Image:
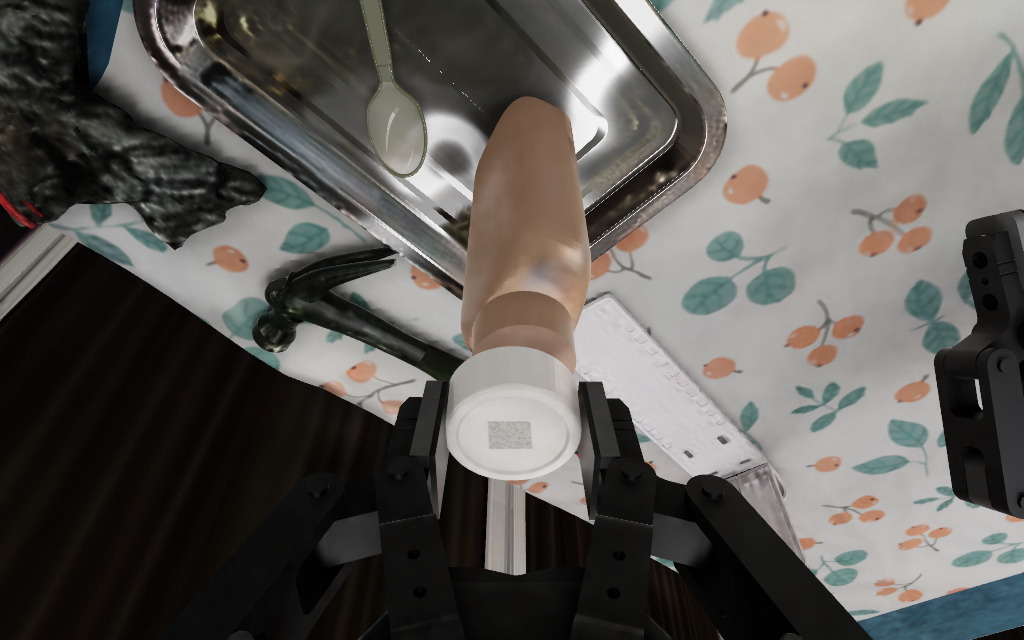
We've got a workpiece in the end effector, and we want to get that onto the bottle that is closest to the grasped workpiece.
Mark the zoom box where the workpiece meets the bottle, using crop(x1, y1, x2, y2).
crop(370, 240, 630, 500)
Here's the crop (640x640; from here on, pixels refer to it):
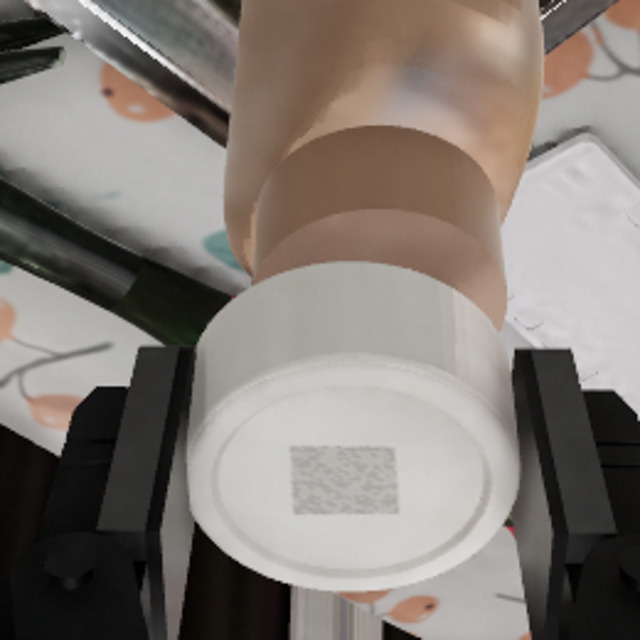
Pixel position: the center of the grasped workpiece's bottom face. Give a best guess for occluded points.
(350, 383)
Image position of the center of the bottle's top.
(379, 305)
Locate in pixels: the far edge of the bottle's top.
(378, 392)
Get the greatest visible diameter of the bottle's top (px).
256 px
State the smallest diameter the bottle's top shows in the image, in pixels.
180 px
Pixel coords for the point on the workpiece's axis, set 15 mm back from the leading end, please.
(351, 469)
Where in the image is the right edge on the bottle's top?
(509, 305)
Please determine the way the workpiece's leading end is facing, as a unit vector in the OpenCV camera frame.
[0.00, -0.60, 0.80]
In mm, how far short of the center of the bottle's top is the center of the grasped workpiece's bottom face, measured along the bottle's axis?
21.3 mm
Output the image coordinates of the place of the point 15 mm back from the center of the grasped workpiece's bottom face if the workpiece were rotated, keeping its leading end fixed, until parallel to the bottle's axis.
(349, 475)
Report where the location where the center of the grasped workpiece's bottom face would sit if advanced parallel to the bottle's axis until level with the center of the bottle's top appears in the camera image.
(351, 268)
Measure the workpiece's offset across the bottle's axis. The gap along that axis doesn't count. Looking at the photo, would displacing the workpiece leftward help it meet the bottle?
No
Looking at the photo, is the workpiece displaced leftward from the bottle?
Yes
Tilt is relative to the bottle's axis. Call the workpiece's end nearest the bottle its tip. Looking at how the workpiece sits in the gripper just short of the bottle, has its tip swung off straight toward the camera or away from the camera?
Its tip has swung 5° away from the camera.
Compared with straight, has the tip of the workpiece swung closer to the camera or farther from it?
farther
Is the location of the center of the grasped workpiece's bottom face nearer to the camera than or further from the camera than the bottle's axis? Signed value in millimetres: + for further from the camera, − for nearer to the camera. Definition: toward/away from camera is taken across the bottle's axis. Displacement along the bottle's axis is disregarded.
-7.4
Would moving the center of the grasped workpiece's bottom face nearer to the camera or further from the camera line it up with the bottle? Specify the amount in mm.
further, 7.4 mm
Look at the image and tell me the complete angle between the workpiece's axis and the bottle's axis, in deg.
5°
